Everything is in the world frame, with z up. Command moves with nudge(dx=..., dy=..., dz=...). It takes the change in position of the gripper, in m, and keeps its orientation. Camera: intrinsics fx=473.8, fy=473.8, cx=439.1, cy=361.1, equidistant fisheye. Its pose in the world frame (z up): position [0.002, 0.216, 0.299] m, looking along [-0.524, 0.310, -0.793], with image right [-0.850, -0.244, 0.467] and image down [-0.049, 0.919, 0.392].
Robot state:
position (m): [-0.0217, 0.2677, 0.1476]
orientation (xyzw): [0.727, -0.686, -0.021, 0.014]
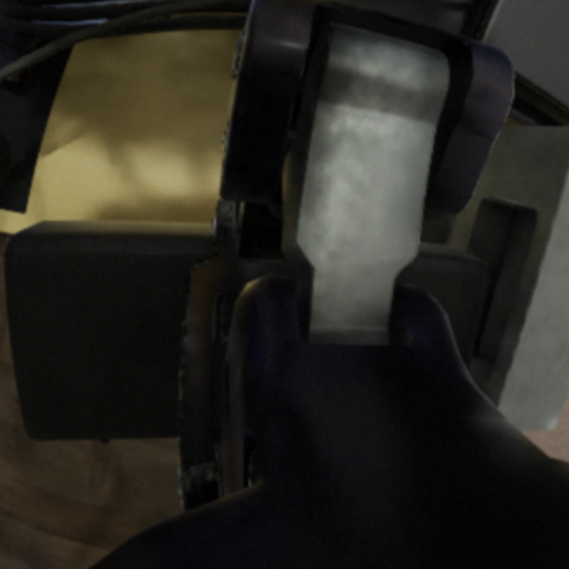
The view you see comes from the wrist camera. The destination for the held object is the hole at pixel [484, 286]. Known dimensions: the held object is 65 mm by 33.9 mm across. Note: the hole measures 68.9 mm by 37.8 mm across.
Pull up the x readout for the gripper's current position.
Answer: -0.0217 m
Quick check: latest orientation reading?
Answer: [0.727, -0.686, -0.021, 0.014]
